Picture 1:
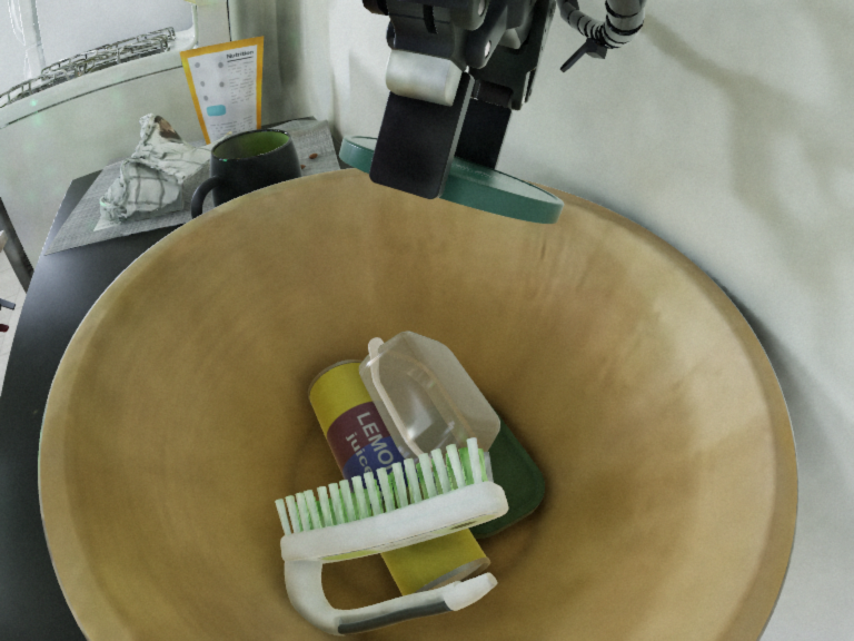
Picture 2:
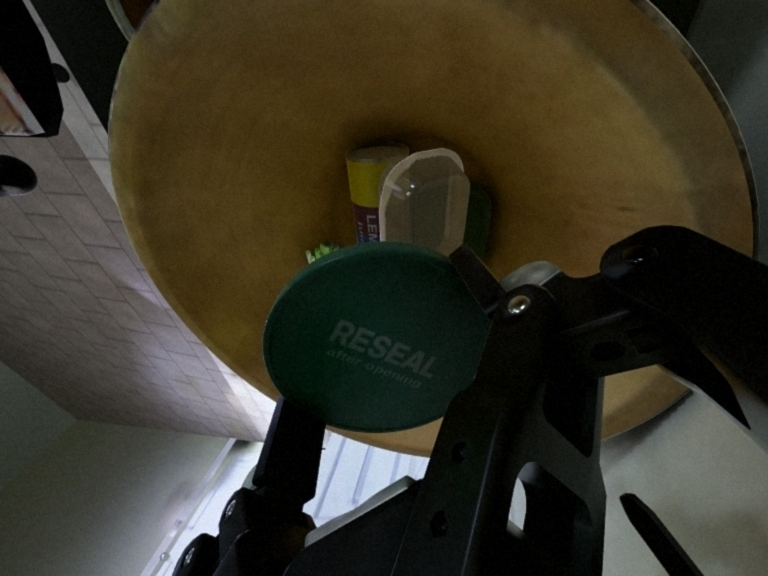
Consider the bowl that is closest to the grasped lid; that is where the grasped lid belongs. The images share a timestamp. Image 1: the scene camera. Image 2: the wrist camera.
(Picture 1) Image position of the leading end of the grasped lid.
(450, 182)
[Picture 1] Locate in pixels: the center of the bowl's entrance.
(434, 329)
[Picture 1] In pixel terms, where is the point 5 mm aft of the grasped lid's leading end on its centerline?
(454, 170)
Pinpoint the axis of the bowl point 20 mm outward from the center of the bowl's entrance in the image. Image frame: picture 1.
(438, 288)
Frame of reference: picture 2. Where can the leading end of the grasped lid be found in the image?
(382, 346)
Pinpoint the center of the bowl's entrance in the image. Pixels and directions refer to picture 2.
(371, 320)
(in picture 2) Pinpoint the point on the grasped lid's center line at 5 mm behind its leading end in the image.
(383, 354)
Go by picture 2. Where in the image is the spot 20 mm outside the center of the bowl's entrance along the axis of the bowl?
(360, 346)
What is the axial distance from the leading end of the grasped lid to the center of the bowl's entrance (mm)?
43.1
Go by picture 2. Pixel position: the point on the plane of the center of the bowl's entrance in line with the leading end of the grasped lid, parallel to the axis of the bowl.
(405, 281)
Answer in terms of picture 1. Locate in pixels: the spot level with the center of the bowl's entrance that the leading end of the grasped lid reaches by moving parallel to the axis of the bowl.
(441, 270)
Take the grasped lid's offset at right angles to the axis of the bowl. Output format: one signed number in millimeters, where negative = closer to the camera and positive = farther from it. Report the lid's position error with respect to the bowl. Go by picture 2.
-36.1
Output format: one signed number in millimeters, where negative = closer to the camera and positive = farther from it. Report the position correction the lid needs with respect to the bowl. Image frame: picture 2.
36.1
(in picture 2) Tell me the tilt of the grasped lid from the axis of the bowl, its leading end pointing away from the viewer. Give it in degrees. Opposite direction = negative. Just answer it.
15
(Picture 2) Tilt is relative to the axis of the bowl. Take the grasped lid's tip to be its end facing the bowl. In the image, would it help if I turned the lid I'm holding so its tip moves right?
Yes
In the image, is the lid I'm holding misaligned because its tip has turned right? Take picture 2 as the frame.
No
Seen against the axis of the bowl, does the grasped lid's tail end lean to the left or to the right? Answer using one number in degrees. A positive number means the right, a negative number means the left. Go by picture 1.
11
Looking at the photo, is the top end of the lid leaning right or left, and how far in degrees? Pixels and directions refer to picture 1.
Right, 11°
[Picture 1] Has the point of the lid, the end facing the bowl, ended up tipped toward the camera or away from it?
Toward the camera
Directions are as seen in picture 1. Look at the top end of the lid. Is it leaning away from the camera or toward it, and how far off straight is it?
Away from the camera, 18 degrees
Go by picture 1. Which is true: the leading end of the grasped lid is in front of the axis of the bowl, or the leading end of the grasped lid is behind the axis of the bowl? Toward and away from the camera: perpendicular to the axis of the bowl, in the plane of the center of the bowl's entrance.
behind
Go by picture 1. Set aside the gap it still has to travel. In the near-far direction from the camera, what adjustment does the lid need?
Move it nearer the camera.
